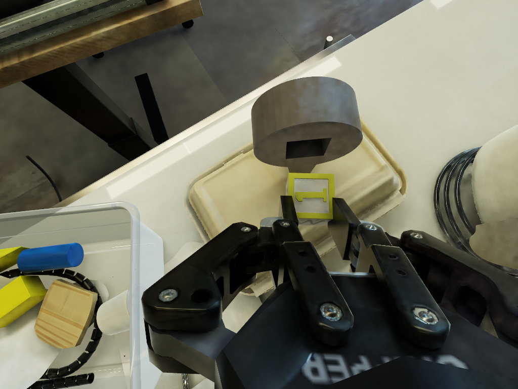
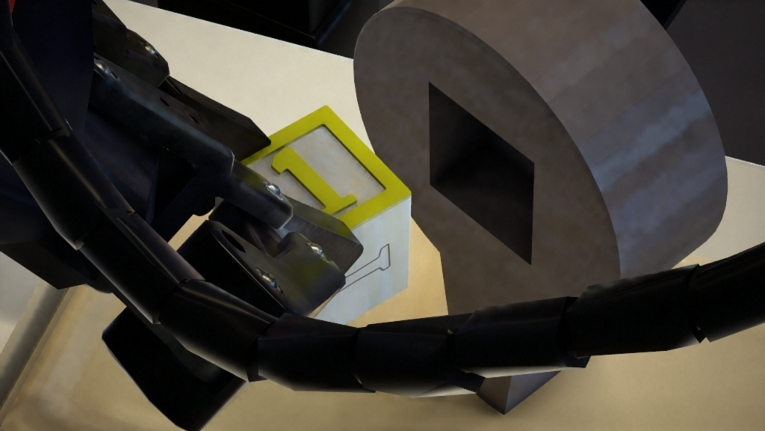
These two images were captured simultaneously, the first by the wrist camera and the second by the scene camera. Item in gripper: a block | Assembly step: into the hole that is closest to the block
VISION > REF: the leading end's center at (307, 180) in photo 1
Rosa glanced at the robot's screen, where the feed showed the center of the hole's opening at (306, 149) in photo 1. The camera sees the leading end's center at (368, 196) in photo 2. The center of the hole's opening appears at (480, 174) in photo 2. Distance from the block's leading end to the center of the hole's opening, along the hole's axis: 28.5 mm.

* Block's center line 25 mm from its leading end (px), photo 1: (308, 216)
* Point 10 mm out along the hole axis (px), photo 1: (308, 161)
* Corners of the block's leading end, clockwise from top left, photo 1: (288, 172), (334, 173), (324, 187), (285, 186)
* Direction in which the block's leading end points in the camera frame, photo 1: [0.04, -0.97, 0.25]
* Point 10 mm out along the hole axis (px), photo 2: (446, 199)
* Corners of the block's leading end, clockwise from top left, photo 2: (326, 104), (412, 192), (409, 287), (327, 200)
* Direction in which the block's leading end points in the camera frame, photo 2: [0.80, -0.46, 0.38]
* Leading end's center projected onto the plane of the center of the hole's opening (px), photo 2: (468, 124)
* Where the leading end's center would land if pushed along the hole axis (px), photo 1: (303, 142)
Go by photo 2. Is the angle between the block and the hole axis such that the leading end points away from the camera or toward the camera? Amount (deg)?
Toward, 2°
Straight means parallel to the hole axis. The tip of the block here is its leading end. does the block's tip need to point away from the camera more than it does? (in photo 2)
yes
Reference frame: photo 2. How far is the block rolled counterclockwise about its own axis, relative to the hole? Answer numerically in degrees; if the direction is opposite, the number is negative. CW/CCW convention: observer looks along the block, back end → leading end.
-2
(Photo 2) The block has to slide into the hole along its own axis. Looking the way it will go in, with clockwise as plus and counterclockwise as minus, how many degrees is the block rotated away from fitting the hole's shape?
+2°
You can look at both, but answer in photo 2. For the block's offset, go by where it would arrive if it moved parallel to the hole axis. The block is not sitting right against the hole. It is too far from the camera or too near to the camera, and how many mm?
Too near to the camera, by 9.0 mm.
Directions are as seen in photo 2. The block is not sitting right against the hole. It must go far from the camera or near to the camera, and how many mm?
Far from the camera, by 9.0 mm.
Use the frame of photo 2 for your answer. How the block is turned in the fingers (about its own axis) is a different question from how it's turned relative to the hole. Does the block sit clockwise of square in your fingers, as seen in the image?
No
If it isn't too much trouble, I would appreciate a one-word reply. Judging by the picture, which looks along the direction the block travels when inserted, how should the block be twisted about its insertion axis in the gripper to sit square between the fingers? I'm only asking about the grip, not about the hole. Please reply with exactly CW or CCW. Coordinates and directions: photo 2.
CW
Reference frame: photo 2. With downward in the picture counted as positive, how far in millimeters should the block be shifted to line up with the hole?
+10.0 mm
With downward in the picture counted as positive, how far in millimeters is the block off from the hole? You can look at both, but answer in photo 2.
-10.0 mm
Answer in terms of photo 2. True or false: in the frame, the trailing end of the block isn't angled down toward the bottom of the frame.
True
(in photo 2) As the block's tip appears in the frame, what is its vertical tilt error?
Tip tilted down
